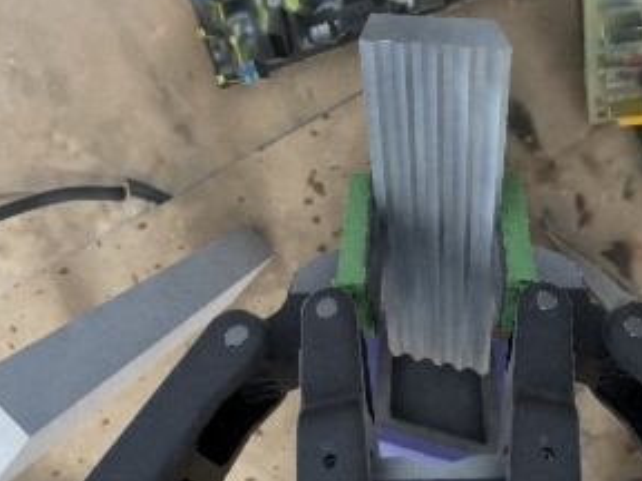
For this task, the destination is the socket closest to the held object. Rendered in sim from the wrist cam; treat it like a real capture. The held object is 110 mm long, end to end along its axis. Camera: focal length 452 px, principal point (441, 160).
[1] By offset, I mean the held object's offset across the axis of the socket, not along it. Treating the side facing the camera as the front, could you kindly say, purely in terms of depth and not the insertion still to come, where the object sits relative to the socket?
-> Behind it
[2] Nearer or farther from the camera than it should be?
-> farther
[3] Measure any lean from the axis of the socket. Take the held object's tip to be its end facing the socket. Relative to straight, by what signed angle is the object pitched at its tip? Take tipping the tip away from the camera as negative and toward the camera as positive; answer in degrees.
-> +15°
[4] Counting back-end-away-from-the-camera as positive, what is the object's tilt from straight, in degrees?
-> 15 degrees
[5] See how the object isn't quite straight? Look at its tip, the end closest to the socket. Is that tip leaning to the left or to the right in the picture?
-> Right
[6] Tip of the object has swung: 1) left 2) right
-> 2
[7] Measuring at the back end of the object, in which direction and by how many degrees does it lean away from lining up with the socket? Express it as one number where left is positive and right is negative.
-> +2°
